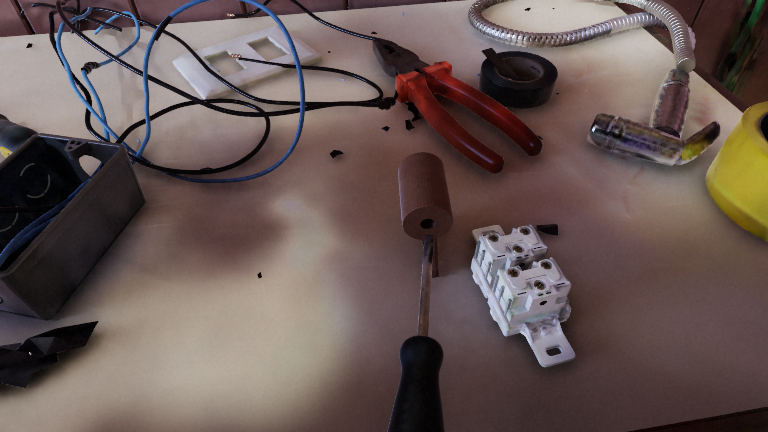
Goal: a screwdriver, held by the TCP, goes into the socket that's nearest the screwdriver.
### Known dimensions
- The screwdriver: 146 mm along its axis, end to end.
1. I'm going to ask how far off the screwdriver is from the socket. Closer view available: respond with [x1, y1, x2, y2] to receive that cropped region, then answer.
[380, 200, 480, 300]
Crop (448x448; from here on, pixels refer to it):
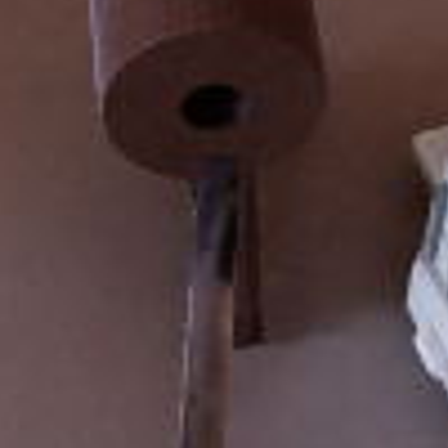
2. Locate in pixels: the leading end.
[221, 157]
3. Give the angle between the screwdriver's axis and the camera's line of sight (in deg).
46.3
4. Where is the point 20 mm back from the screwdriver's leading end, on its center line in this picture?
[212, 291]
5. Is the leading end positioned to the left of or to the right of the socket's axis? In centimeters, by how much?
0.01 cm right
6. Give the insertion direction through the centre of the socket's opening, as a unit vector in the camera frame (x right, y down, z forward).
[-0.03, -0.72, 0.69]
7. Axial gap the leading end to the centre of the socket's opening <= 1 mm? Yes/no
no
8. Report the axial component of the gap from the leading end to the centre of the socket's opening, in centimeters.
0.82
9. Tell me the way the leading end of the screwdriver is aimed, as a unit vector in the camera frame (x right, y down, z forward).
[0.11, -0.69, 0.71]
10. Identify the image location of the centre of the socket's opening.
[214, 107]
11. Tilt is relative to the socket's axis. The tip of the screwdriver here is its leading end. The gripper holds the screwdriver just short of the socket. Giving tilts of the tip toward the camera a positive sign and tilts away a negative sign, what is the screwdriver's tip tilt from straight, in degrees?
-3.4°
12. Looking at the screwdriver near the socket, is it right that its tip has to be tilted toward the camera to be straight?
Yes
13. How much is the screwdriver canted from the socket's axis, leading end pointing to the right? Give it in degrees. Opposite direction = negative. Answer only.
+8.0
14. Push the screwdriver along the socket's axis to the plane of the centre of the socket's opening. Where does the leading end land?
[214, 105]
